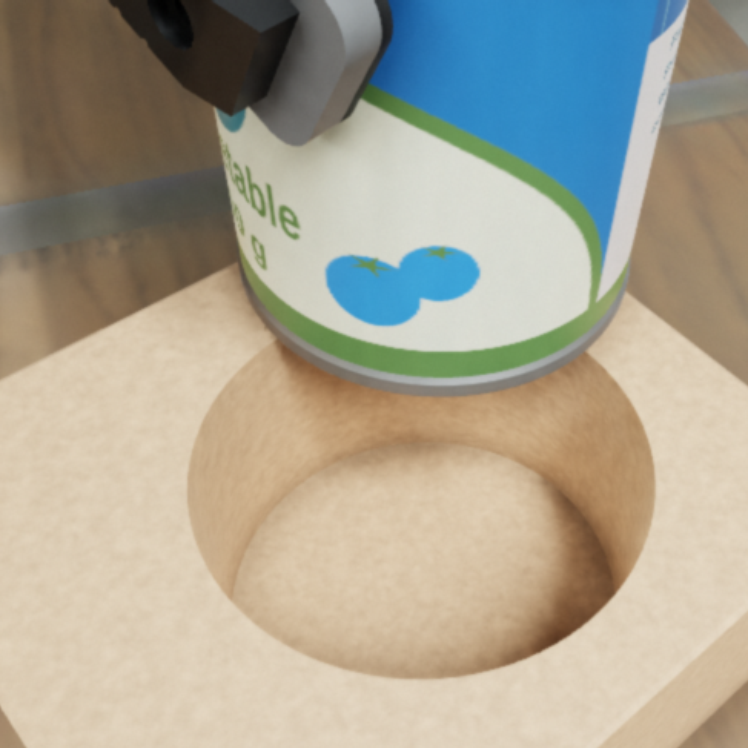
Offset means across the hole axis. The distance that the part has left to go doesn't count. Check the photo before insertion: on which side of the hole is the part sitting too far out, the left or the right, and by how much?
The right, 1.7 mm
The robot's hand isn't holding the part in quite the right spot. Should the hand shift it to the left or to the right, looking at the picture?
It should shift it to the left.
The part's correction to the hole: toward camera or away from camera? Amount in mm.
Toward camera, 44.6 mm.
